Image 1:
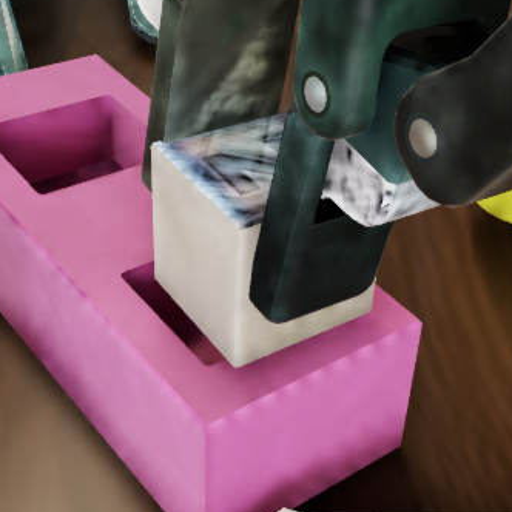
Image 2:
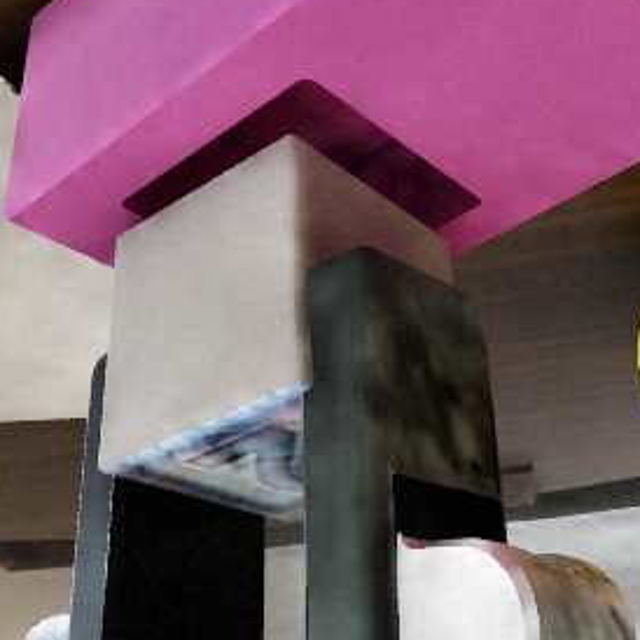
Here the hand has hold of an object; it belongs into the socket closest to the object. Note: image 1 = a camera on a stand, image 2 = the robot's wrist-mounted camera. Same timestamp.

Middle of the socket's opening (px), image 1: [235, 287]
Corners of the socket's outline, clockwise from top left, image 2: [117, 204], [304, 73], [485, 202], [306, 299]
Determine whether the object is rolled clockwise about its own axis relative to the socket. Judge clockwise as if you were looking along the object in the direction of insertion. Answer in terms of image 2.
Yes
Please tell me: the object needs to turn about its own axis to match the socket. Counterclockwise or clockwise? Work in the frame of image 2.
Counterclockwise
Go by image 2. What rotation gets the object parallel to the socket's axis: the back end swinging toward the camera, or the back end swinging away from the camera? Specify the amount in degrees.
Toward, 1 degree
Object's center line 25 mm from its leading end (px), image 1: [271, 176]
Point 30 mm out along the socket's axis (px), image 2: [322, 452]
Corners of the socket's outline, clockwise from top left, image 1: [116, 274], [258, 221], [352, 301], [207, 367]
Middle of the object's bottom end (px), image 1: [263, 296]
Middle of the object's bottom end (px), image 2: [285, 236]
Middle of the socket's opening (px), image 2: [305, 203]
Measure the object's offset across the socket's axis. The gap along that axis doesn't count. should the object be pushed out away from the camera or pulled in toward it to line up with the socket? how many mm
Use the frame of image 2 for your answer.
pulled in toward the camera, 5 mm
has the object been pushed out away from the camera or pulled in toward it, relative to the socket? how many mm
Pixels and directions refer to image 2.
pushed out away from the camera, 5 mm
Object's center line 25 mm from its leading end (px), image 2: [296, 436]
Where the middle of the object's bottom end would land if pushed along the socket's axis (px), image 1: [263, 299]
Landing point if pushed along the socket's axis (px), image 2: [285, 231]
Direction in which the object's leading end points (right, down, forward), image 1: [-0.14, 0.78, 0.61]
